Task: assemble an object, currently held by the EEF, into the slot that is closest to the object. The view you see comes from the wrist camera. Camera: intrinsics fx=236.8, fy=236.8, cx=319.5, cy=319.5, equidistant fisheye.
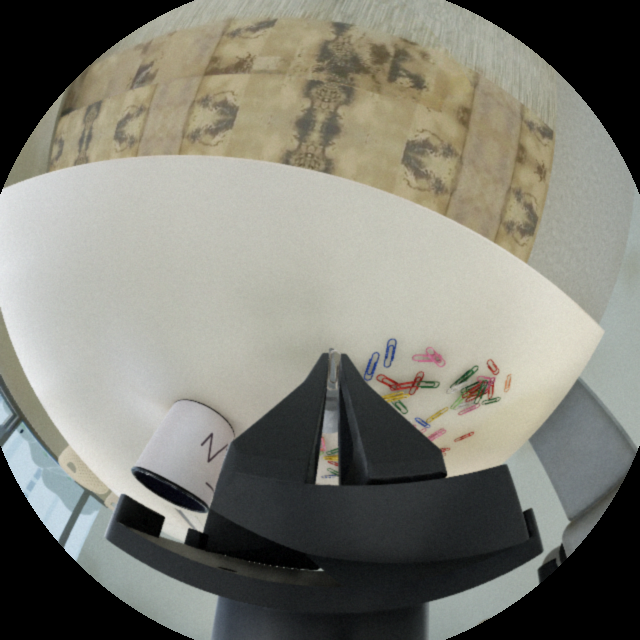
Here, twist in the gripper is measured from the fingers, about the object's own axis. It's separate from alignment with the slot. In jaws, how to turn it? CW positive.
-16°
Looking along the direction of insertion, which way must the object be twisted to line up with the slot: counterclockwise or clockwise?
counterclockwise
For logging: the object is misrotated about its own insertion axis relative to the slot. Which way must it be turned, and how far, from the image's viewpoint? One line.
counterclockwise 16 degrees
